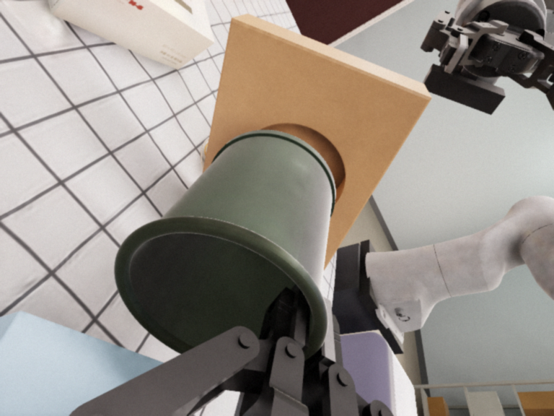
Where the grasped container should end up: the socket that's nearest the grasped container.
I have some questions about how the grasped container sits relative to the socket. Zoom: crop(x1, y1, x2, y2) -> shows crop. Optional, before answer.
crop(110, 40, 450, 380)
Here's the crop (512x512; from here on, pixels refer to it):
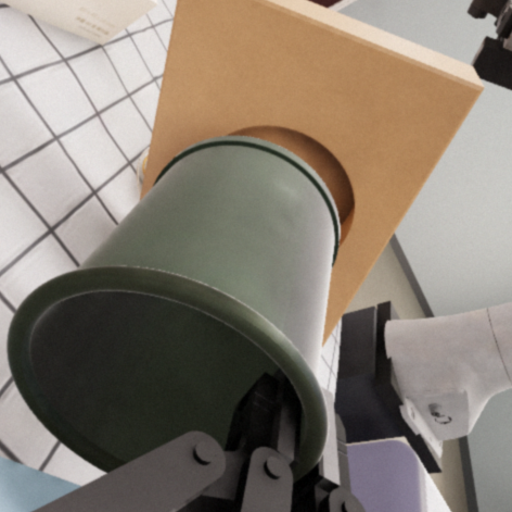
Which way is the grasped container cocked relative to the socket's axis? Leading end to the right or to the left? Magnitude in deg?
0°
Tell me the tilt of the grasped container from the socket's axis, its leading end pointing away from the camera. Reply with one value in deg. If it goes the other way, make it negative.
1
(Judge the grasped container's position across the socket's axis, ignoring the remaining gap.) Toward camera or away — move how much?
10.6 mm away from the camera.
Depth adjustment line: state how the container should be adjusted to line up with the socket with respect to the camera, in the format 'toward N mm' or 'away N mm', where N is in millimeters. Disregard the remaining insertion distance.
away 10.6 mm
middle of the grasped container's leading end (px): [243, 228]
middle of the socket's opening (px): [271, 205]
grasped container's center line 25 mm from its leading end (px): [228, 260]
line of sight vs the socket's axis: 31°
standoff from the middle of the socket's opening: 44.0 mm
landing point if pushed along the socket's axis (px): [263, 182]
